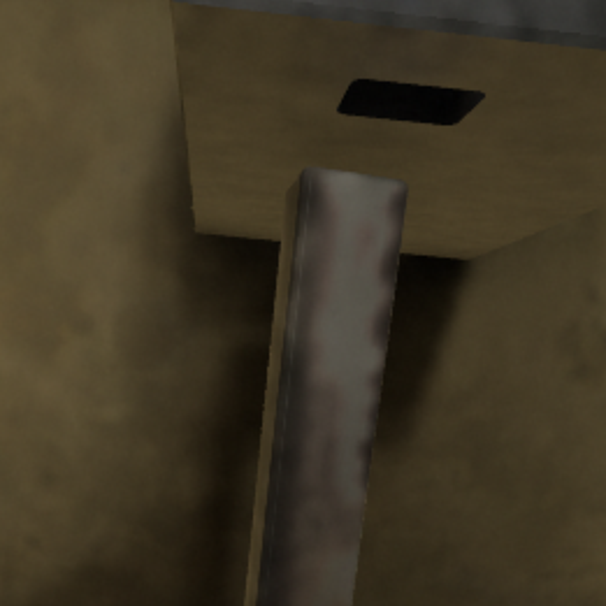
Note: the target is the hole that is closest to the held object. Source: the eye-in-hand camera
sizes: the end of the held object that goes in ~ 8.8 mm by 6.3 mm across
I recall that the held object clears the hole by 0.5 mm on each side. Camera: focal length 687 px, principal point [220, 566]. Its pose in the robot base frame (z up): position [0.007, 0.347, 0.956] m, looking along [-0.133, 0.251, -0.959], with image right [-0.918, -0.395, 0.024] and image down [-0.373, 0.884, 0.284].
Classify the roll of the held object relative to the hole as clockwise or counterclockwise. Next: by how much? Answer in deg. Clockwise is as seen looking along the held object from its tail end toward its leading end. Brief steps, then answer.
Across its leading end, its midline runs from [293, 174] to [397, 189]
Matched to the hole, that would run from [292, 176] to [399, 187]
So it's rolled about 7° clockwise
So: 7° clockwise
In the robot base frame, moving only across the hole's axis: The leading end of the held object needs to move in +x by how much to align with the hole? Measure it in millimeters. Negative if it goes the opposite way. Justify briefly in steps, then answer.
Move right ≈ 3.9 mm, along [-0.93, -0.31, 0.20]
Move away from the camera ≈ -1.5 mm, along [-0.19, -0.06, -0.98]
x: 3.9 × -0.93 + -1.5 × -0.19 = -3.3 mm
So: -3.3
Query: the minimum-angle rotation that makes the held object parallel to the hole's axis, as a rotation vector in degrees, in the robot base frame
[-3, -1, 0]
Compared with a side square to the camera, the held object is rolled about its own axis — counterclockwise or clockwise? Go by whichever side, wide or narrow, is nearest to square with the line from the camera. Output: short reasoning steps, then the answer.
Across its leading end, its midline runs from [293, 174] to [397, 189]
Square to the camera, that would run from [292, 179] to [401, 185]
So it's rolled about 16° clockwise
So: clockwise
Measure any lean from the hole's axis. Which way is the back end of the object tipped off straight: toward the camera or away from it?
The back end is tipped toward the camera.
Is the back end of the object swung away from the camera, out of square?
No
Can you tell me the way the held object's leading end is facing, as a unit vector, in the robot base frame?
[0.31, -0.95, -0.06]
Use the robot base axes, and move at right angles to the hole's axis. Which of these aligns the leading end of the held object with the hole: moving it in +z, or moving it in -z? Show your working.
Move right ≈ 3.9 mm, along [-0.93, -0.31, 0.20]
Move away from the camera ≈ -1.5 mm, along [-0.19, -0.06, -0.98]
z: 3.9 × 0.2 + -1.5 × -0.98 = 2.2 mm
So: +z
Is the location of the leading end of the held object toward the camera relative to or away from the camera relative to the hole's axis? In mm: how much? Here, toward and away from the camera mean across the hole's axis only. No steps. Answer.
1.5 mm away
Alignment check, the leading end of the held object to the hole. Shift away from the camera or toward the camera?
toward
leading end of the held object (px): [346, 182]
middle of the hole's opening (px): [407, 103]
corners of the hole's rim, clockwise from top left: [353, 77], [489, 92], [454, 126], [334, 113]
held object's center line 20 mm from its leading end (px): [316, 432]
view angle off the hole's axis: 72°
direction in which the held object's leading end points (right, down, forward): [0.09, -0.97, -0.23]
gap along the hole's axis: 5.2 mm
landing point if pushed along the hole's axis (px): [355, 109]
